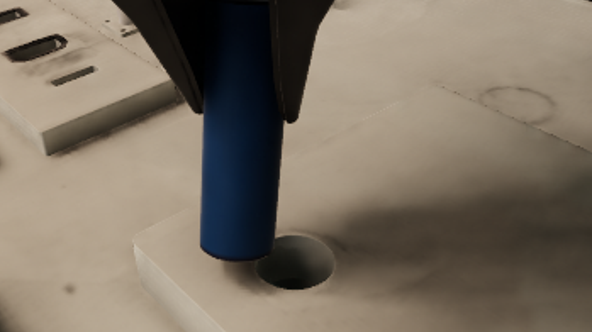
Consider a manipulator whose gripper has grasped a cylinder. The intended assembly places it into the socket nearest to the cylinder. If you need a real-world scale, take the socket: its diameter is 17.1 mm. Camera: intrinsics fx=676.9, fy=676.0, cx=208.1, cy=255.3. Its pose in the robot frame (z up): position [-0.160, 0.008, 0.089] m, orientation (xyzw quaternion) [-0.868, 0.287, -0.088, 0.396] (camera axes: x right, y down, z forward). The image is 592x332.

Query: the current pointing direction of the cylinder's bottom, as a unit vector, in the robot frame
[-0.24, -0.17, -0.96]

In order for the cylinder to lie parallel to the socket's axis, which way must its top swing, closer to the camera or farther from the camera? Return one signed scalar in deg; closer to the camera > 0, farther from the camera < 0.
16

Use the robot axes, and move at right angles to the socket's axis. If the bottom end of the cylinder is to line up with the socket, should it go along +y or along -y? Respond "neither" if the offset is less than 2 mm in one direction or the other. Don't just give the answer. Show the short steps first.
Move right ≈ 12.1 mm, along [0.79, -0.61, 0.00]
Move farther from the camera ≈ 2.0 mm, along [0.61, 0.79, 0.00]
y: 12.1 × -0.61 + 2.0 × 0.79 = -5.8 mm
Answer: -y

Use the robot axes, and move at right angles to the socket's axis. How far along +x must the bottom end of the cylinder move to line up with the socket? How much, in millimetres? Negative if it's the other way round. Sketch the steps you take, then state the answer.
Move right ≈ 12.1 mm, along [0.79, -0.61, 0.00]
Move farther from the camera ≈ 2.0 mm, along [0.61, 0.79, 0.00]
x: 12.1 × 0.79 + 2.0 × 0.61 = 10.8 mm
Answer: 10.8

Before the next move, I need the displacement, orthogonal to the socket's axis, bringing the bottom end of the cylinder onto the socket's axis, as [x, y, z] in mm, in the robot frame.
[10.8, -5.7, 0.0]

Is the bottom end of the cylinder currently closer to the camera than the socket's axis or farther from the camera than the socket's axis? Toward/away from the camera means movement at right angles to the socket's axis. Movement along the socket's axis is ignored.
closer

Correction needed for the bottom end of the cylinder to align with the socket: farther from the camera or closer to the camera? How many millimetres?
2.0 mm farther

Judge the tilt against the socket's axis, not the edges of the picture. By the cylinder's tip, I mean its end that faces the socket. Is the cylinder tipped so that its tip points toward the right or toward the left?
Its tip points toward the left.

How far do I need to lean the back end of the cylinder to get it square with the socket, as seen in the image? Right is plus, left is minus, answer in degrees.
-5°
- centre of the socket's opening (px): (294, 260)
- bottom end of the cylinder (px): (236, 246)
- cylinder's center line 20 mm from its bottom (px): (241, 154)
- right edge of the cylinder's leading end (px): (274, 248)
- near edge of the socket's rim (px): (296, 289)
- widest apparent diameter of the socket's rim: 80 px
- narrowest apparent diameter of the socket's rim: 54 px
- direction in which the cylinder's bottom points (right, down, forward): [-0.03, 0.90, 0.44]
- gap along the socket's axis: 6.3 mm
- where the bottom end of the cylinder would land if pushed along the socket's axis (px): (238, 268)
